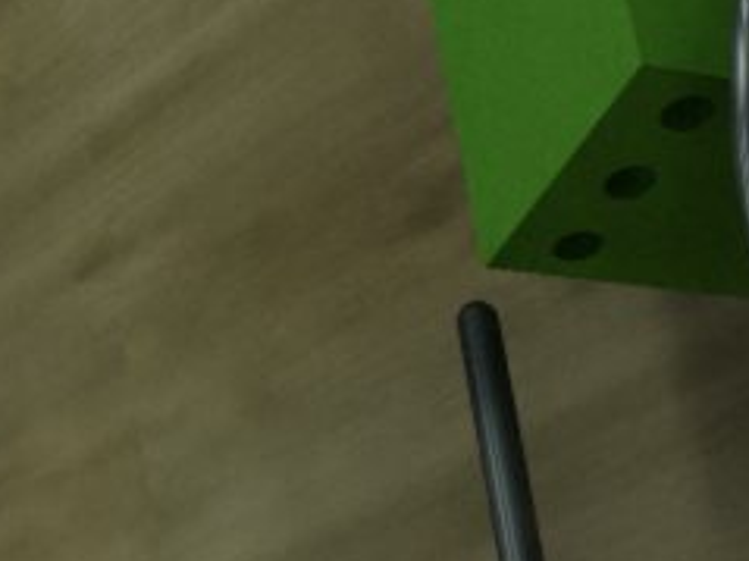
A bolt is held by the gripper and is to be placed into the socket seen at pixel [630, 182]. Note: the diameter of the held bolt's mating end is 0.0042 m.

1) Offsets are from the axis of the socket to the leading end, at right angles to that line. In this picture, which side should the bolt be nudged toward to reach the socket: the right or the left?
It should be nudged toward the right.

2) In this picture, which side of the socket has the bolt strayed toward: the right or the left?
It has strayed toward the left.

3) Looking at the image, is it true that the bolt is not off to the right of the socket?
Yes
